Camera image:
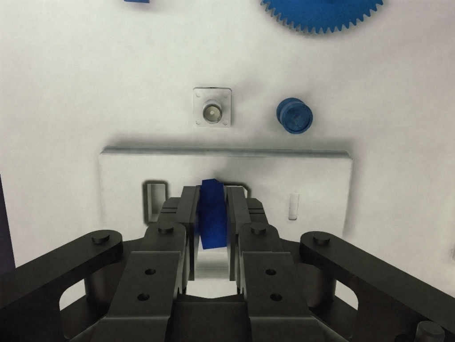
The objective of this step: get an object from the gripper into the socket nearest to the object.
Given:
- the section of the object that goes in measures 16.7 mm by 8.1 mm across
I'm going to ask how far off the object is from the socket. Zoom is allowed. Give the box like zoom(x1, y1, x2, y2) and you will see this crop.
zoom(150, 130, 270, 250)
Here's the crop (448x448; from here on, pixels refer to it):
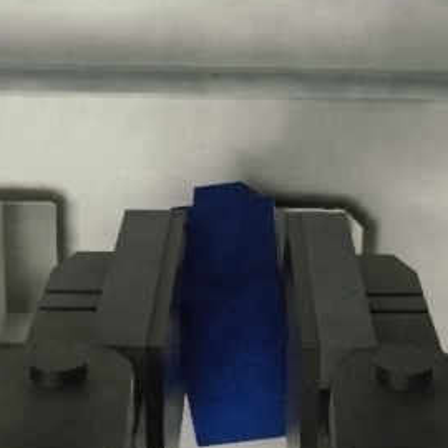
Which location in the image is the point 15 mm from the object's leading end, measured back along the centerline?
(236, 309)
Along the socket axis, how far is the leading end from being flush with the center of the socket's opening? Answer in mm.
3 mm
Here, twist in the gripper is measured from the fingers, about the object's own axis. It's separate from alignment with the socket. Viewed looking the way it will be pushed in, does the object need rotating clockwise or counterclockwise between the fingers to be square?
clockwise
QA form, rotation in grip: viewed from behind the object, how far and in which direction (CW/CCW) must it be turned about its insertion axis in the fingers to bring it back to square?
9° CW
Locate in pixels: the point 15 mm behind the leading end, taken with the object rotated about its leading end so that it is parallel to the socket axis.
(235, 291)
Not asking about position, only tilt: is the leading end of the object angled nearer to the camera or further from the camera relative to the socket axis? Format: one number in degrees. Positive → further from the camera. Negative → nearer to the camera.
-9
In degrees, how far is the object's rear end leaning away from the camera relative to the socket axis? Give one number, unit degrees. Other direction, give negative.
9
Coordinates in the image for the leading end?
(235, 241)
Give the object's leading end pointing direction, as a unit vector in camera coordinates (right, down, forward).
[-0.04, -0.46, 0.89]
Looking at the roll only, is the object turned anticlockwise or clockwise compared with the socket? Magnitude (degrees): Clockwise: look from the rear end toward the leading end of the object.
10° anticlockwise
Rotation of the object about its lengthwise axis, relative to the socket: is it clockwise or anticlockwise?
Anticlockwise
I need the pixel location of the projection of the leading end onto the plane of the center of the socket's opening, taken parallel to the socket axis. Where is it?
(235, 231)
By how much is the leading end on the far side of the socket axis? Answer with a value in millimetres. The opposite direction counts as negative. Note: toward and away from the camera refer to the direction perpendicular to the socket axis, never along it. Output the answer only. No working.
-8
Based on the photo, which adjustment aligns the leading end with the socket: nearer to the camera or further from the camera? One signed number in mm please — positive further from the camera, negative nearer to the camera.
8
